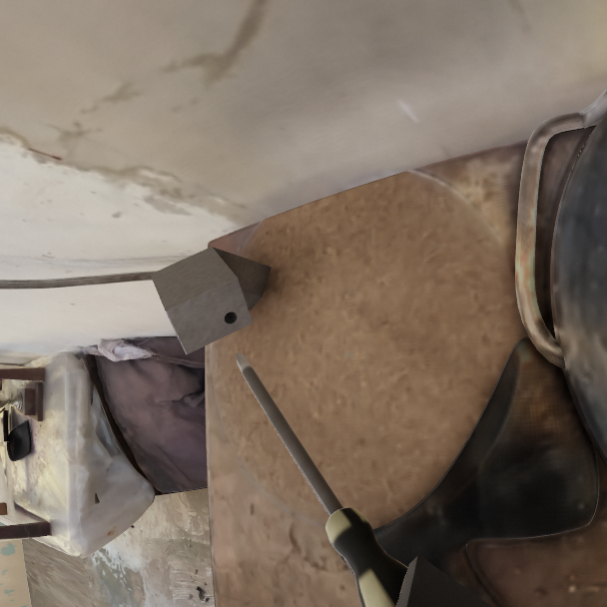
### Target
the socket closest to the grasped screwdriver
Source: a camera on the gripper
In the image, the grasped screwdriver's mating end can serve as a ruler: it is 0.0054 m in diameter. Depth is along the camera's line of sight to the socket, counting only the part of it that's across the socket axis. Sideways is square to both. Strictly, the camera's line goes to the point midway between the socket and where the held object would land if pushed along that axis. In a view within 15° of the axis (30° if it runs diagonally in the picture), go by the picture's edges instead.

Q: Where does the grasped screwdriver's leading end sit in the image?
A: [236, 353]
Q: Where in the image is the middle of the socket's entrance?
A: [230, 317]
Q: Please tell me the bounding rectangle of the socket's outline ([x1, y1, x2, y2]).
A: [224, 311, 237, 323]
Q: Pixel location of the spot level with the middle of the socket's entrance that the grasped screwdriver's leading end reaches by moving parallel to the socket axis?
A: [219, 325]
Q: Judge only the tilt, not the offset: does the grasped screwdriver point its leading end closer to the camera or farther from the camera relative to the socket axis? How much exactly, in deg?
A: closer, 3°
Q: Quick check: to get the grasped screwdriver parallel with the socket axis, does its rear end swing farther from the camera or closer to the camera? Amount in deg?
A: closer, 3°
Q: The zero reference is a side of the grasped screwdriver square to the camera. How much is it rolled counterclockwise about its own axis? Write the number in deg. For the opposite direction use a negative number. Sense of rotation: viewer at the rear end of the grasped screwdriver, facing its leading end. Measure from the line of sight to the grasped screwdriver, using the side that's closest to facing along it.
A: -15
